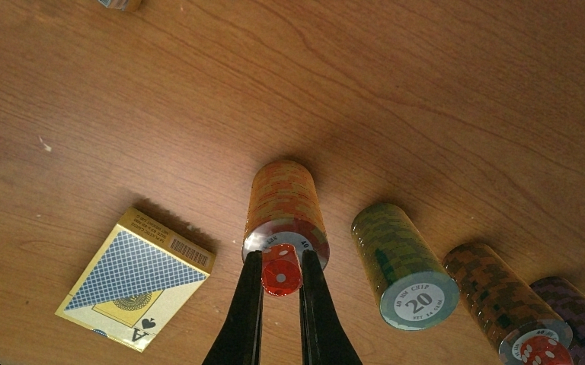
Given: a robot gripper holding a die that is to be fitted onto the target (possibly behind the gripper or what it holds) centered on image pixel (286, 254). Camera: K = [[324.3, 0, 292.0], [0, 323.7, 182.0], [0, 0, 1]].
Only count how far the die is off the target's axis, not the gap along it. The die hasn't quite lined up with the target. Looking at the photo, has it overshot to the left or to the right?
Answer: It has overshot to the left.
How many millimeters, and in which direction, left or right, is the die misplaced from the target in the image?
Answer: 2.5 mm, left
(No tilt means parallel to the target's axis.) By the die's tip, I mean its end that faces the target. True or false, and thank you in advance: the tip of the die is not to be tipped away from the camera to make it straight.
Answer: True
